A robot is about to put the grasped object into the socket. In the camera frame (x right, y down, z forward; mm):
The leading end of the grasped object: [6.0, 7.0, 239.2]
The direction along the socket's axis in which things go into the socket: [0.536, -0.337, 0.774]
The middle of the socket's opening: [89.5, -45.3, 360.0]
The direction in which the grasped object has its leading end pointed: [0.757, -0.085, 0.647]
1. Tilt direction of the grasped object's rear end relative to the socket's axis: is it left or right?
left
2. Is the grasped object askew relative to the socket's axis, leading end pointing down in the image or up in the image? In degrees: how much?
down, 10°
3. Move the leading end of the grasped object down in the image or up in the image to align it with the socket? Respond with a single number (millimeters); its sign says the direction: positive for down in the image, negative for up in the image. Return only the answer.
0
